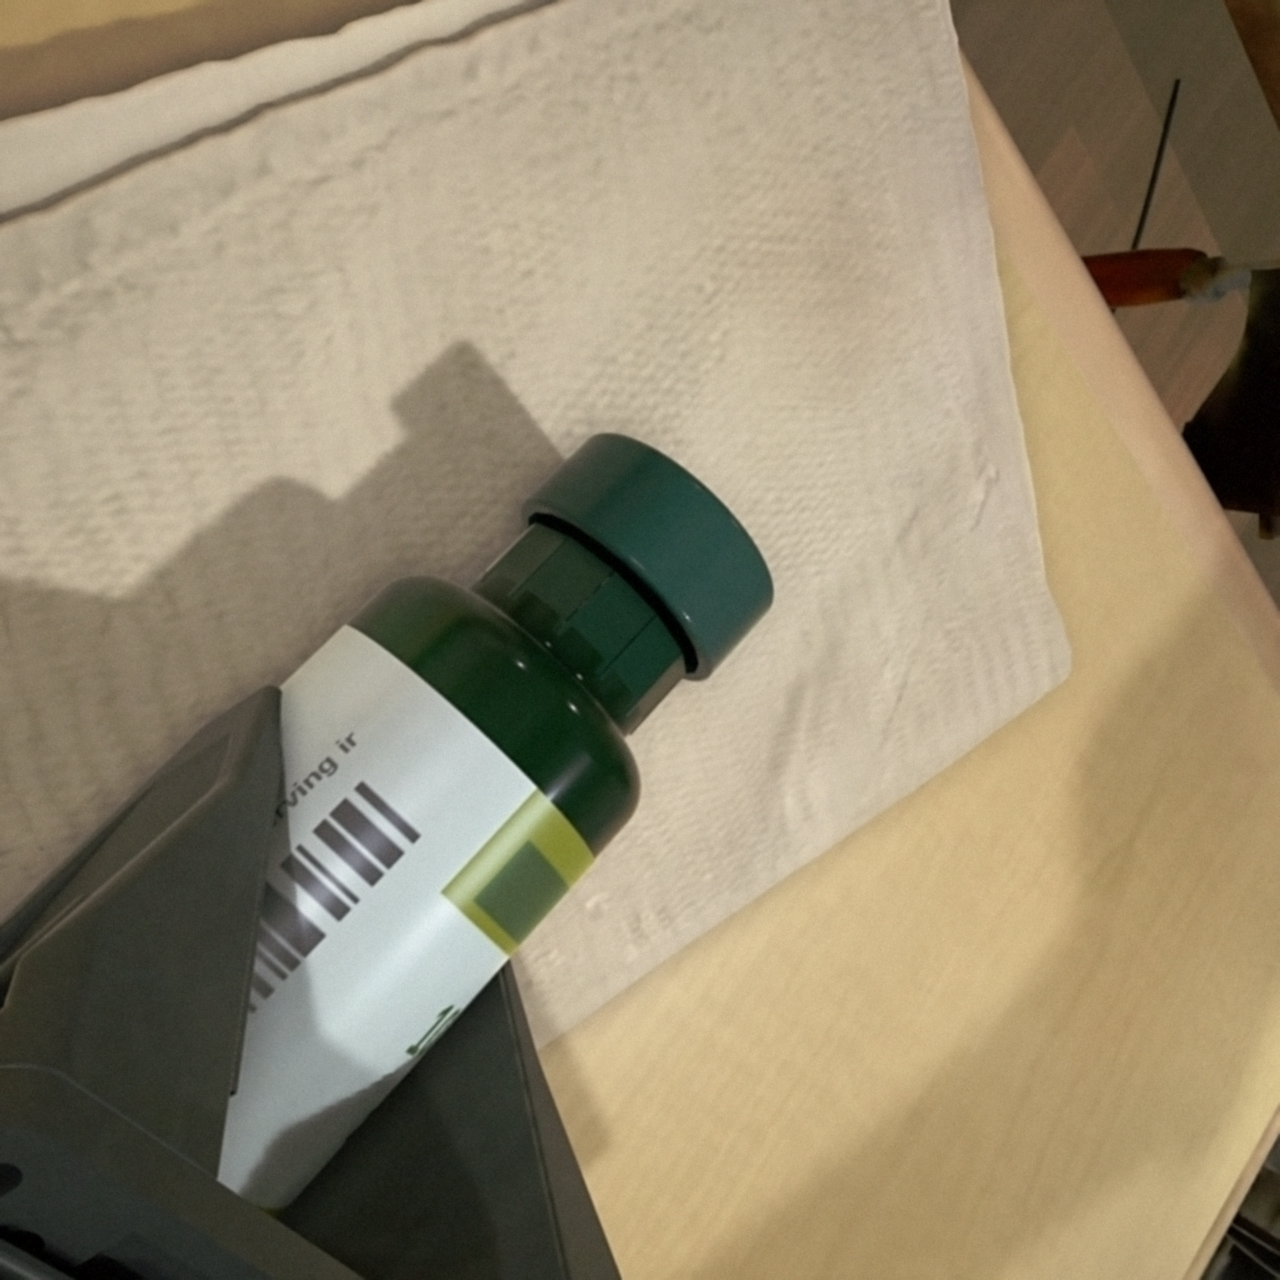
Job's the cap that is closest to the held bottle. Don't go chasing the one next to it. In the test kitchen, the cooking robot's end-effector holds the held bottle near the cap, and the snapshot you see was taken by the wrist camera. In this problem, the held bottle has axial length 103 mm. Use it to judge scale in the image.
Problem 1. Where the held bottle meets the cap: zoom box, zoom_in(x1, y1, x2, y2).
zoom_in(70, 360, 830, 1120)
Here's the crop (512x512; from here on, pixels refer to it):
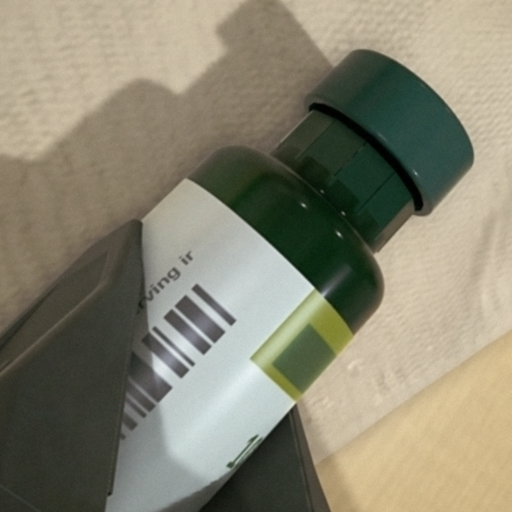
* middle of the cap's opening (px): (364, 158)
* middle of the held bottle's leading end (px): (359, 163)
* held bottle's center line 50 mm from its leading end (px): (202, 329)
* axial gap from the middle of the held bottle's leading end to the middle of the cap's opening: 1.1 mm
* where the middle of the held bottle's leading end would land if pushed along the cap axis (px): (363, 160)
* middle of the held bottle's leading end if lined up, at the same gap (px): (361, 161)
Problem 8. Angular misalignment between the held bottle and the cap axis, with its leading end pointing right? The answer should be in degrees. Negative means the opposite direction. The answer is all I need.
0.3
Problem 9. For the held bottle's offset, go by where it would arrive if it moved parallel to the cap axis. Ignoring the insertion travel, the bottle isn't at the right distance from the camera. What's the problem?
It's too far from the camera.
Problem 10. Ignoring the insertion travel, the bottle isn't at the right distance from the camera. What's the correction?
Bring it closer to the camera.
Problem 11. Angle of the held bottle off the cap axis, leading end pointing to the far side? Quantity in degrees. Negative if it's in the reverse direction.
0.8
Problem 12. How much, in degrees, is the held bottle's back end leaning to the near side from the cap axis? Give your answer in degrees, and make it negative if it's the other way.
0.8
